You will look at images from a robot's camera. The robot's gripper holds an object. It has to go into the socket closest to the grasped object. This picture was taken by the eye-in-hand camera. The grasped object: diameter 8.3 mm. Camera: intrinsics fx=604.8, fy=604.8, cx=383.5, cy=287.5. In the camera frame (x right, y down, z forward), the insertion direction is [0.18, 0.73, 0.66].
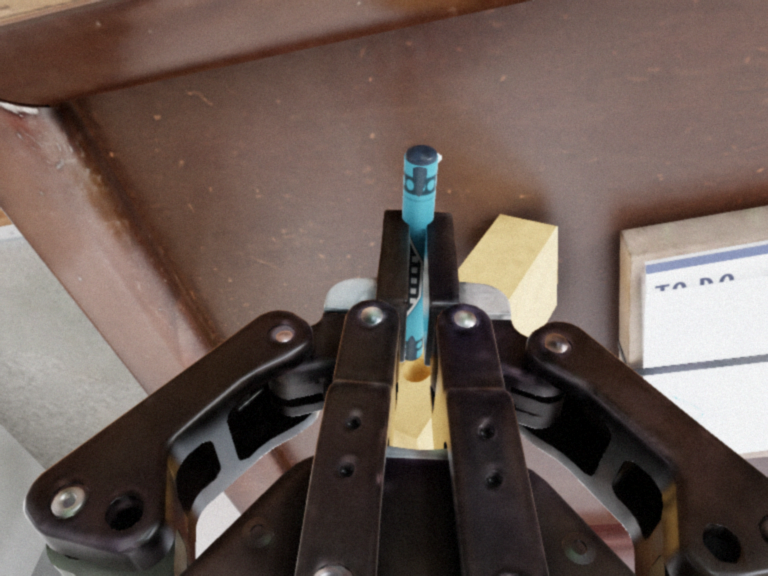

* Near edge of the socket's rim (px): (419, 381)
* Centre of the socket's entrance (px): (416, 370)
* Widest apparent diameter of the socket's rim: 31 px
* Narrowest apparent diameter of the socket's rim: 24 px
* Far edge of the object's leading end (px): (408, 345)
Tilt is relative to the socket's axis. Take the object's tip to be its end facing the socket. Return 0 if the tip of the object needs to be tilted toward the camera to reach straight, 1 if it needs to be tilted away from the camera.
0
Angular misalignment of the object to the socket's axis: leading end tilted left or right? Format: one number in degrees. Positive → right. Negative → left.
-10
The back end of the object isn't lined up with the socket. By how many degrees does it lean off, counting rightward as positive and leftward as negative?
+10°
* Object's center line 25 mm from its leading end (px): (413, 300)
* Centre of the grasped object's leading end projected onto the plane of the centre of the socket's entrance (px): (411, 361)
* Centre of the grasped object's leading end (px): (409, 354)
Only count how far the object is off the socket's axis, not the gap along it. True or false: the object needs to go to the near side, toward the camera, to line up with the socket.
True
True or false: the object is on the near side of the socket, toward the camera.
False
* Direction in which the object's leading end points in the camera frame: [-0.01, 0.72, 0.69]
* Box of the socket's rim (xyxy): [401, 358, 431, 382]
